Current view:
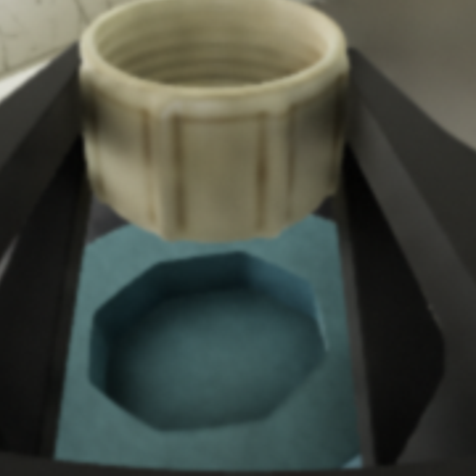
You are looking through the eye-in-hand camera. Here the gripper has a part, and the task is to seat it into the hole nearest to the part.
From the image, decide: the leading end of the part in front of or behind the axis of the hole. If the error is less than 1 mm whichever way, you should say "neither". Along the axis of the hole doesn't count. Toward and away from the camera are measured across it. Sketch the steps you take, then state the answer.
Leading end at (215, 178), hole at (204, 334)
Gap along the axis ≈ 31.6 mm
Pushed straight in, it lands at (243, 306)
Its miss has a component of 18.7 px away from the viewer
Scale that way ≈ 4.09 px/mm
Offset = 18.7 / 4.09 = 4.6 mm
=> Behind
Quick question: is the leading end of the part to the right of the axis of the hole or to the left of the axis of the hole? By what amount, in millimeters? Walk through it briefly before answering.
Leading end at (215, 178), hole at (204, 334)
Gap along the axis ≈ 31.6 mm
Pushed straight in, it lands at (243, 306)
Its miss has a component of 45.3 px to the right
Scale that way ≈ 5.7 px/mm
Offset = 45.3 / 5.7 = 7.9 mm
=> Right, 7.9 mm
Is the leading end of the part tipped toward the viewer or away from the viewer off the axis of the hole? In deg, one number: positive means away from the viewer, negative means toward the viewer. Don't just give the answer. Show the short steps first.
Leading end at (215, 178)
20 mm back along its center line: (213, 64)
If it were straight, that would be at (192, 72)
The difference has a component of 5.0 px away from the viewer
At about 3.53 px/mm, that's 5.0 / 3.53 = 1.4 mm
Its back end leans asin(1.4 / 20) = 4° that way, so its leading end points toward the viewer
=> -4
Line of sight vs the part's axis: 56°
